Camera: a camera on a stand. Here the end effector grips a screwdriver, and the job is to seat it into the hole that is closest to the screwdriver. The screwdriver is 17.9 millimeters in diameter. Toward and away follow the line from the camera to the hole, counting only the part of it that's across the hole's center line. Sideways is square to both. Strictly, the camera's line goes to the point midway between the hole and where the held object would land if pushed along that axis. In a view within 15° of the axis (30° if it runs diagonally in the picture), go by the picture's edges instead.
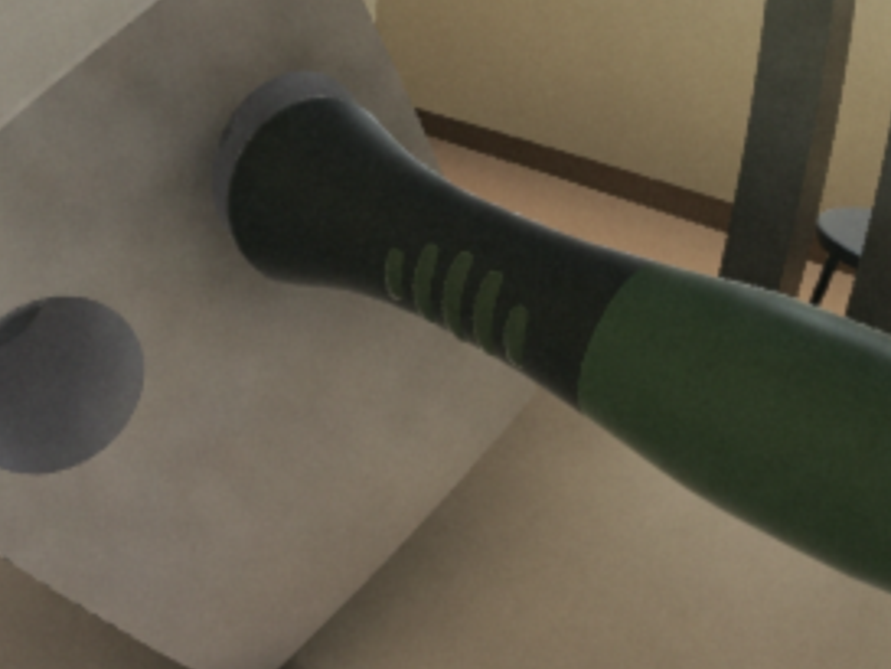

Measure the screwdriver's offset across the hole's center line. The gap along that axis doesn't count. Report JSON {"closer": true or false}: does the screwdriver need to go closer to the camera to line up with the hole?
{"closer": false}
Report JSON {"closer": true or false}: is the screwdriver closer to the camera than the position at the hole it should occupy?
{"closer": true}
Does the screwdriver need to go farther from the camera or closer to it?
Farther from the camera, by 2.5 mm.
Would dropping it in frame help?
No
